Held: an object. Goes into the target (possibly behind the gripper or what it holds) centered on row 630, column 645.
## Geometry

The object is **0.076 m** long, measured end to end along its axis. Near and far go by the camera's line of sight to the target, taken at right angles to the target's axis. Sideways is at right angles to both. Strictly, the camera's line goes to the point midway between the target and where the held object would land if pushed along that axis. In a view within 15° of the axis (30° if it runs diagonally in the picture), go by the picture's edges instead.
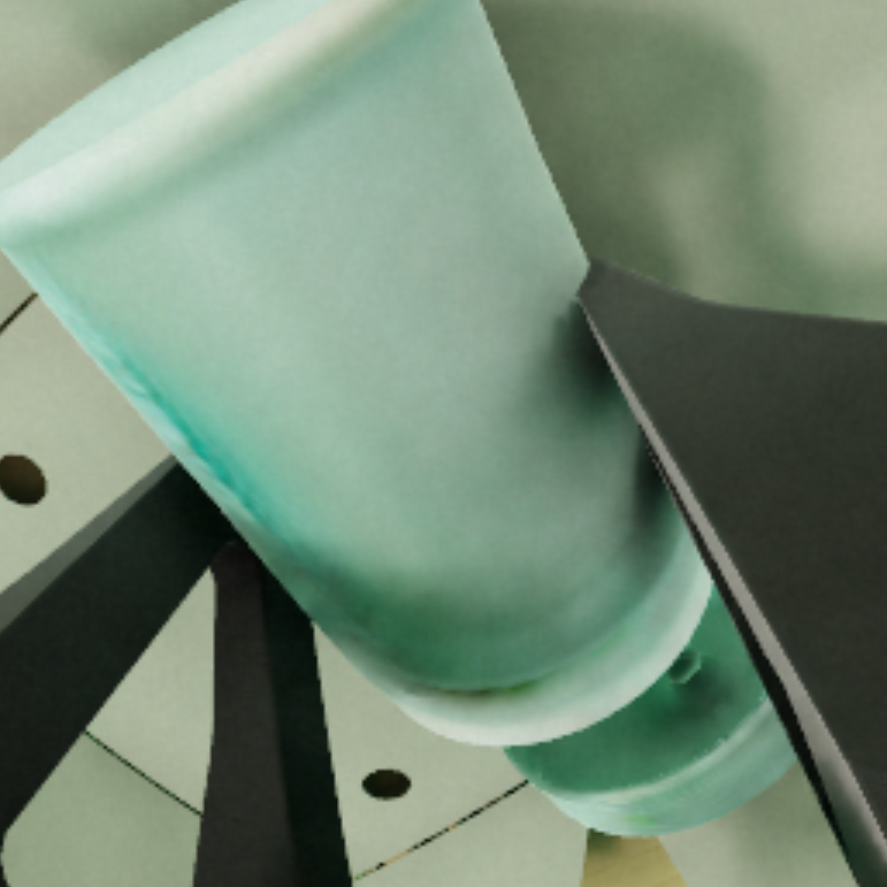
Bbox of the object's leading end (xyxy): [374, 450, 716, 746]
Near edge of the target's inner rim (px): (747, 716)
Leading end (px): (536, 584)
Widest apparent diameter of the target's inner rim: 360 px
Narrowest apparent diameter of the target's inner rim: 228 px
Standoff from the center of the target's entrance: 15.5 mm
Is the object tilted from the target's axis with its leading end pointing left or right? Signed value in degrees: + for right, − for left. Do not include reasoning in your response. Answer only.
-8
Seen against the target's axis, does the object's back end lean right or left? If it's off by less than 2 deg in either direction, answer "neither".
Right
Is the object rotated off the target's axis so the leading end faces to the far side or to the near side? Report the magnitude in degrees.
Far side, 14 deg
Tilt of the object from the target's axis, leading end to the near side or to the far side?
Far side
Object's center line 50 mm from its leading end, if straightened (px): (259, 302)
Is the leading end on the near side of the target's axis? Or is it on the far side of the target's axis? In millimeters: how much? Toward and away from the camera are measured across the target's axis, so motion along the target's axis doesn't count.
Far side, 3.7 mm
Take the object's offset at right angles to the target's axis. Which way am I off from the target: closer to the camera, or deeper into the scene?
Deeper into the scene.
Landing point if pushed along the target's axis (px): (604, 646)
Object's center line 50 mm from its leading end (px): (337, 280)
